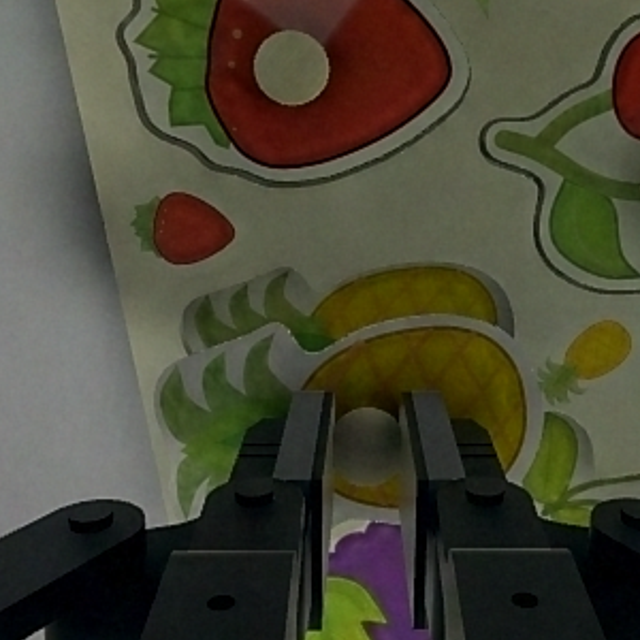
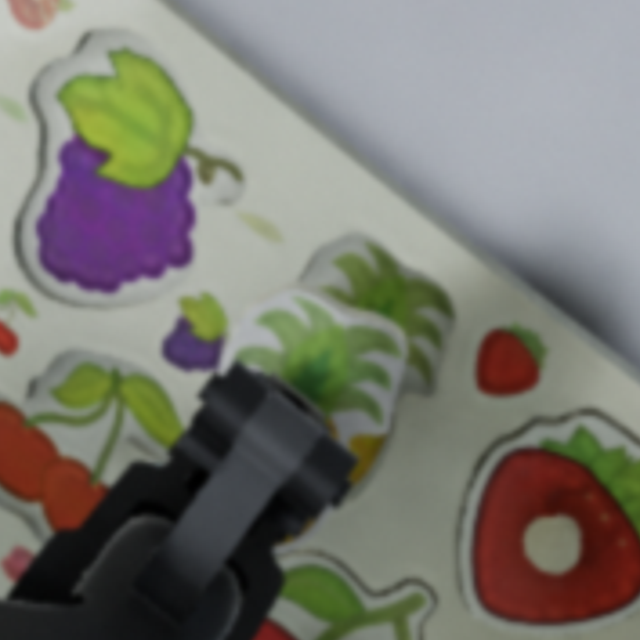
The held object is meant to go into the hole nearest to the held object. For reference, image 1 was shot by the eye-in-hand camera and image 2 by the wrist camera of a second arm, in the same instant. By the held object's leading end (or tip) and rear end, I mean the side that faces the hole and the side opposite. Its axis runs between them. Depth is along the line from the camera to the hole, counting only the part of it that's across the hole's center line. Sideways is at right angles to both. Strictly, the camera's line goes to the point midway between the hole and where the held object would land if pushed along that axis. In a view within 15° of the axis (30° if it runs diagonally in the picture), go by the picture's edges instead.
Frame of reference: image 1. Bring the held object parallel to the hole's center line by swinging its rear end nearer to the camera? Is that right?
No
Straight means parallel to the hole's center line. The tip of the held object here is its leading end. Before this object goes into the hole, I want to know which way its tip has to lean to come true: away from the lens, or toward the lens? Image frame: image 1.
Toward the lens
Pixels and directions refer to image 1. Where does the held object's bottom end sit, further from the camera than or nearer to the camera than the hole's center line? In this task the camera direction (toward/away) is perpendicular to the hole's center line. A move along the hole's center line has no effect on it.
Nearer
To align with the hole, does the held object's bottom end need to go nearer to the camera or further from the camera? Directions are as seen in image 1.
Further
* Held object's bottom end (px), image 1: [353, 420]
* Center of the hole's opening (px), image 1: [353, 352]
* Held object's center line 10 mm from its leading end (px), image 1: [353, 429]
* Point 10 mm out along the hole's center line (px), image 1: [353, 376]
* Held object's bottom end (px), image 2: [286, 423]
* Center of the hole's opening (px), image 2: [337, 377]
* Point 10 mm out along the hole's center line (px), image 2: [318, 391]
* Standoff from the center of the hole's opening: 29 mm
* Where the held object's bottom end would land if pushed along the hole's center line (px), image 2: [344, 382]
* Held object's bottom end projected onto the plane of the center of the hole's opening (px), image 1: [351, 344]
